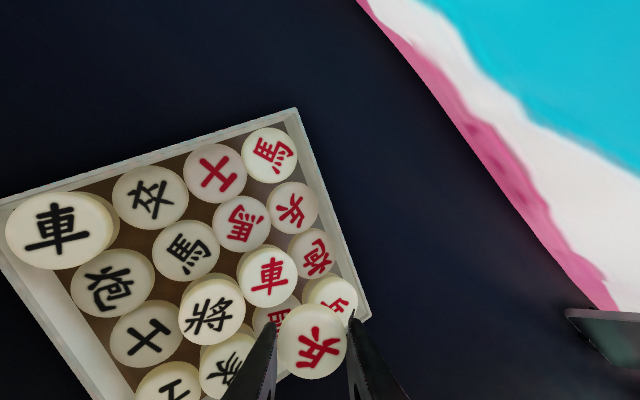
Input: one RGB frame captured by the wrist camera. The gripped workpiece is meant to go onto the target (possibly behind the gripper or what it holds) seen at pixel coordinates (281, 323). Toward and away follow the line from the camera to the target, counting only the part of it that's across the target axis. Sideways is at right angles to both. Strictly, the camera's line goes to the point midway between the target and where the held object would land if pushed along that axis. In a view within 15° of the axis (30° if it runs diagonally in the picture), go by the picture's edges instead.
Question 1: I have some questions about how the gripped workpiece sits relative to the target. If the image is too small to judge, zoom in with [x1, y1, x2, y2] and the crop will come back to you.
[210, 200, 410, 400]
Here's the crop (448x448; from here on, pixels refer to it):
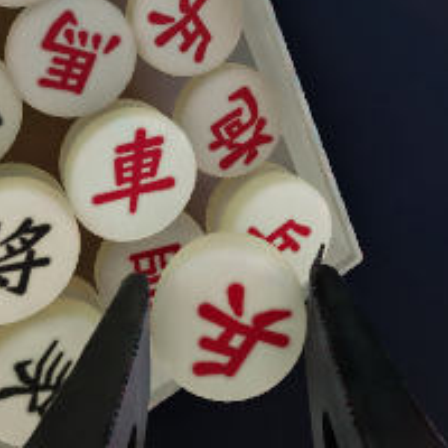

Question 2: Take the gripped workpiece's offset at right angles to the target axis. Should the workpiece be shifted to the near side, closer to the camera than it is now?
No

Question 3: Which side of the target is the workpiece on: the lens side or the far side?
the lens side

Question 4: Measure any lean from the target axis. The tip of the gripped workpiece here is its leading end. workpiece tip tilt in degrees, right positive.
18.6

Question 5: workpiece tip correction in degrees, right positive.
-18.6

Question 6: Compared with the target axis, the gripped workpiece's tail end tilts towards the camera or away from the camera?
Towards

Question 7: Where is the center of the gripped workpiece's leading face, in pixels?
(228, 299)

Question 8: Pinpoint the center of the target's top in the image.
(159, 276)

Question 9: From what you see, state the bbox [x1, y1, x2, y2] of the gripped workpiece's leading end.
[156, 228, 300, 369]

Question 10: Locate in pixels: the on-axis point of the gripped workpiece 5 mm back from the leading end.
(228, 315)

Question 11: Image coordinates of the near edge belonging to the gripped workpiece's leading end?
(197, 235)

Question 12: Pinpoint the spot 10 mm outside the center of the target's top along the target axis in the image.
(172, 300)

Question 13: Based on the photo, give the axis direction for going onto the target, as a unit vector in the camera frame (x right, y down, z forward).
[-0.40, -0.07, 0.92]

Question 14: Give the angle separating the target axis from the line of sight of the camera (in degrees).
32.6°

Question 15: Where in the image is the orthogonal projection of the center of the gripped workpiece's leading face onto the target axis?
(202, 359)

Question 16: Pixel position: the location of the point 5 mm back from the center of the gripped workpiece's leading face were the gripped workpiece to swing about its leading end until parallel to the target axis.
(239, 314)
